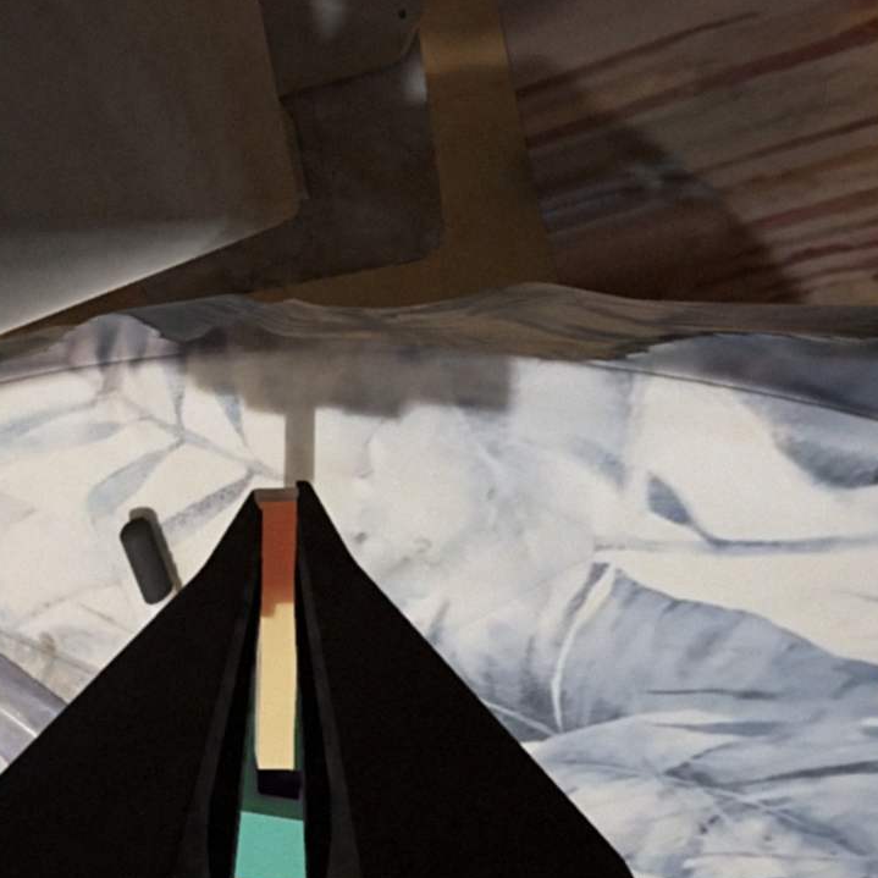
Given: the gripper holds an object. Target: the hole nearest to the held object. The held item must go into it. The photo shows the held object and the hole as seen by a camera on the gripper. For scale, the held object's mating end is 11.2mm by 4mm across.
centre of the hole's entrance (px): [277, 781]
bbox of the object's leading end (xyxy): [255, 751, 293, 770]
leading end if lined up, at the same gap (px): [277, 747]
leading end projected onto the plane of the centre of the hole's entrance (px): [274, 794]
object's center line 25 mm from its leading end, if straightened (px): [273, 694]

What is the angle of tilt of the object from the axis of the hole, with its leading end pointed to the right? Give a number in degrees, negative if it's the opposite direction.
0

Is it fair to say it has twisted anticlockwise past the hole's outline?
Yes

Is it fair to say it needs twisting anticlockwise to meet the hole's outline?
No

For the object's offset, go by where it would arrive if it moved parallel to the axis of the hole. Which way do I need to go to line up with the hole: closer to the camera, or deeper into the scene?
Deeper into the scene.

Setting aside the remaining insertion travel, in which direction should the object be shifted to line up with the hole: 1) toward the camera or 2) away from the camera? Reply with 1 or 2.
2

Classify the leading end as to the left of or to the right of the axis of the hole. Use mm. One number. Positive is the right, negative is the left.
-0.9

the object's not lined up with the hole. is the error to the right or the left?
to the left

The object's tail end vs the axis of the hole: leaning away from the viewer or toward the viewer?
toward

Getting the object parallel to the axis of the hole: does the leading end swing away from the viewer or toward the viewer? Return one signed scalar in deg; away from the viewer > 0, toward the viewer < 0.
-5
